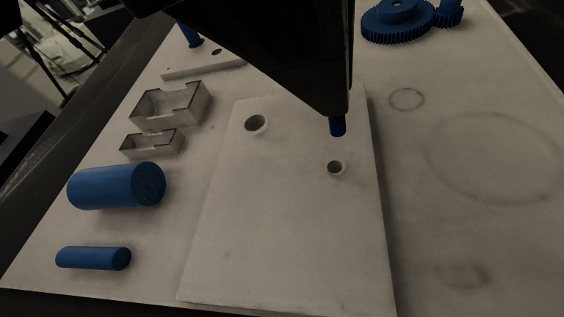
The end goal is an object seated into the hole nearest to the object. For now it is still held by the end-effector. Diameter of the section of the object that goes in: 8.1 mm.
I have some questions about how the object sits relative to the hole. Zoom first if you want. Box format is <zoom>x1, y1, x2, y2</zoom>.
<zoom>300, 100, 410, 210</zoom>
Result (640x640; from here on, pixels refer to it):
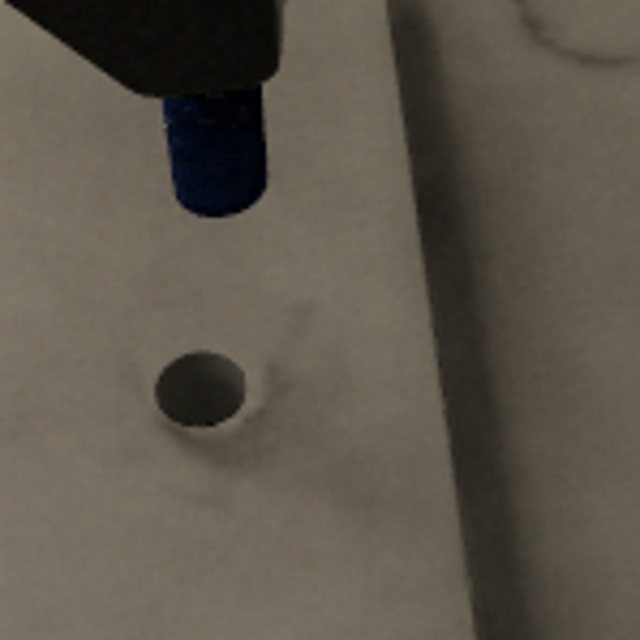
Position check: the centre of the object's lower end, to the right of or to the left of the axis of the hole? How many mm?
Right, 4.8 mm
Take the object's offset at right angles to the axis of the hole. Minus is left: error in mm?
4.8 mm
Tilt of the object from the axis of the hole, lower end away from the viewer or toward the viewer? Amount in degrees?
Toward, 3°
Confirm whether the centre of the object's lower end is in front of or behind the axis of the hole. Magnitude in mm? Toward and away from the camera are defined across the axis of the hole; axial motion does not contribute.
Behind, 4.2 mm
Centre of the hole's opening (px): (201, 388)
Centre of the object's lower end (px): (220, 185)
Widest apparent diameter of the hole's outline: 91 px
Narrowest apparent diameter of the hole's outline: 72 px
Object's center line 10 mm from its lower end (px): (212, 102)
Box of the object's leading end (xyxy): [173, 153, 268, 219]
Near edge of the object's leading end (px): (226, 219)
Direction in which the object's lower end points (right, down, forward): [0.25, 0.62, 0.75]
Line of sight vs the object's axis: 44°
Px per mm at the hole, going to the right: 10.1
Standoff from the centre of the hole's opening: 25.6 mm
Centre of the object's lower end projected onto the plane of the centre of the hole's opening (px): (243, 348)
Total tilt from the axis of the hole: 3°
